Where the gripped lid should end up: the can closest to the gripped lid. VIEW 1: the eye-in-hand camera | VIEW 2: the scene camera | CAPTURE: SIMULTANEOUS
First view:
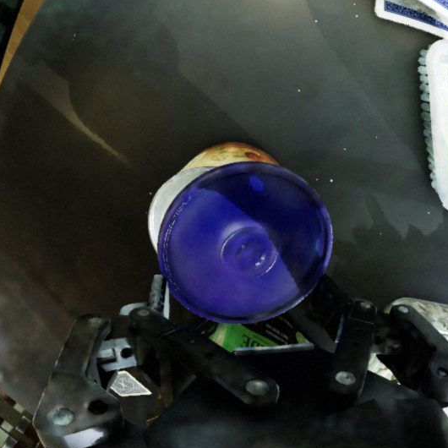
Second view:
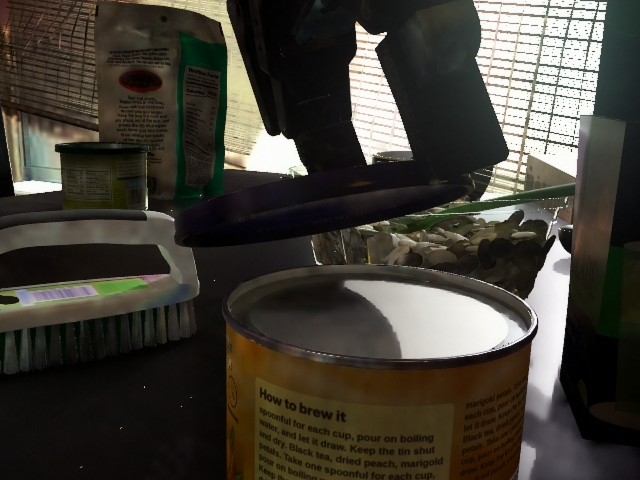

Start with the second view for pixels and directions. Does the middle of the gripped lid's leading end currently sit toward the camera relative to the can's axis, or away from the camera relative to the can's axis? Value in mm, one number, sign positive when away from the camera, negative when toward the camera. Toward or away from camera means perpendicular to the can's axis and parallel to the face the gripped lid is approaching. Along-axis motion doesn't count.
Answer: 16.8
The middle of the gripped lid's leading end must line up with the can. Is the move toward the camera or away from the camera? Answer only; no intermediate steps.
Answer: toward
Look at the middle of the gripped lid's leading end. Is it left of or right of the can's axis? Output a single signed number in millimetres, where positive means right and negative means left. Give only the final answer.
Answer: -16.0
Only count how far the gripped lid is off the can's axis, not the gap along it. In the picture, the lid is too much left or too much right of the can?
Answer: Too much left
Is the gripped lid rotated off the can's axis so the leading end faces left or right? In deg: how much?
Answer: 13° right
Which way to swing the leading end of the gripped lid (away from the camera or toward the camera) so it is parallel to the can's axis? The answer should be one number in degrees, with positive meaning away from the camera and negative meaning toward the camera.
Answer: 16
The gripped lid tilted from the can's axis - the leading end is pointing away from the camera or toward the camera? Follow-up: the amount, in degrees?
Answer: 16° toward
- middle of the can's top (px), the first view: x=215, y=238
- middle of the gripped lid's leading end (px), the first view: x=247, y=249
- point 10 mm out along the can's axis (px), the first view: x=210, y=247
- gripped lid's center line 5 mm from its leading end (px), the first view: x=248, y=254
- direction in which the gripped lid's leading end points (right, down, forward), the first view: [-0.01, -0.48, 0.88]
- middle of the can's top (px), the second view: x=377, y=300
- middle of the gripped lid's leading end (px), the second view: x=325, y=219
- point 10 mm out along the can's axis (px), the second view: x=379, y=266
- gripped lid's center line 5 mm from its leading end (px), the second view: x=322, y=203
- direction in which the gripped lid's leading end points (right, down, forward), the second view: [0.18, 0.98, -0.08]
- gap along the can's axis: 19.4 mm
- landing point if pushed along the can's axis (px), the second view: x=323, y=282
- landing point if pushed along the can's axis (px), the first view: x=252, y=230
